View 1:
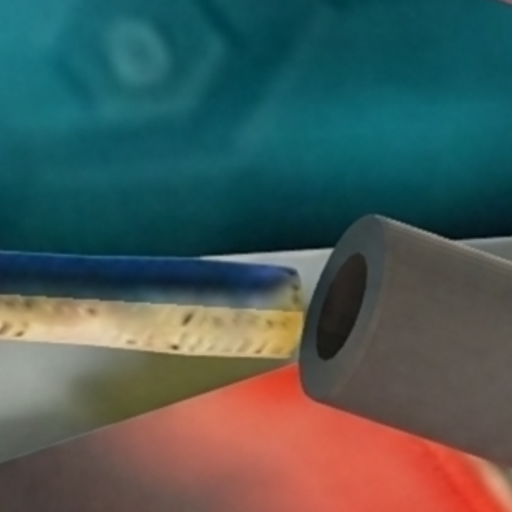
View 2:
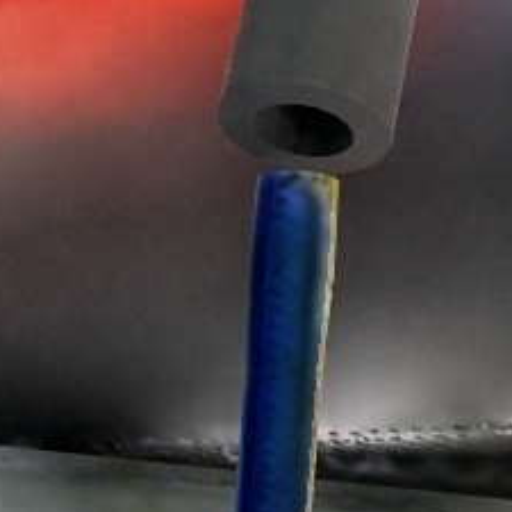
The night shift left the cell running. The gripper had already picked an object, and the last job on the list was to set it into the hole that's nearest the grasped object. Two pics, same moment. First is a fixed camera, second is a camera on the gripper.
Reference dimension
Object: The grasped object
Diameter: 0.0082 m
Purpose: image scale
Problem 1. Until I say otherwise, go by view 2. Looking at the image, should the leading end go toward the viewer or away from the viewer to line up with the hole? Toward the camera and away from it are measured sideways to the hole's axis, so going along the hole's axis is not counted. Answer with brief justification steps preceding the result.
View 2: leading end at x=298, y=179, hole at x=303, y=131
View 1: leading end at x=289, y=312, hole at x=341, y=306
Let g be the gap along the axis, d the offset away from view 2's camera, and s the offset to the right in view 2
s ≈ 0.5 mm
In view 2 it looks 4.6 mm out along the axis: 0.88 g + 0.48 d = 4.6
In view 1 it looks 1.9 mm across the axis (down is positive): 0.85 d + 0.53 s = 1.9
Solving: g = 4.2 mm, d = 1.9 mm
=> toward
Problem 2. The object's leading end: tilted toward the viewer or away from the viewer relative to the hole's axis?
toward
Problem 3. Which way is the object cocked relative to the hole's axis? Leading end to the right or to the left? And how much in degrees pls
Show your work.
Leading end at x=298, y=179
20 mm back along its center line: x=282, y=385
If it were straight, that would be at x=257, y=374
The difference has a component of 27.1 px to the right
At about 10.63 px/mm, that's 27.1 / 10.63 = 2.5 mm
Its rear end leans asin(2.5 / 20) = 7° that way, so its leading end points to the left
=> 7° left
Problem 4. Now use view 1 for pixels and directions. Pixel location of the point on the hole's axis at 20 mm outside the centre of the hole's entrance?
x=132, y=234
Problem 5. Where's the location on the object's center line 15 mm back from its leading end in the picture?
x=122, y=302
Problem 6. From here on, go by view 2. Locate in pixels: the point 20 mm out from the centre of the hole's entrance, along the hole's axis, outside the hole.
x=262, y=325
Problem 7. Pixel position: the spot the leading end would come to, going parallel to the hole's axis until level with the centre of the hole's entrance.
x=305, y=142
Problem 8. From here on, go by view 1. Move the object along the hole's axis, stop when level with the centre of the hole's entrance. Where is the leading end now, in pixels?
x=332, y=326
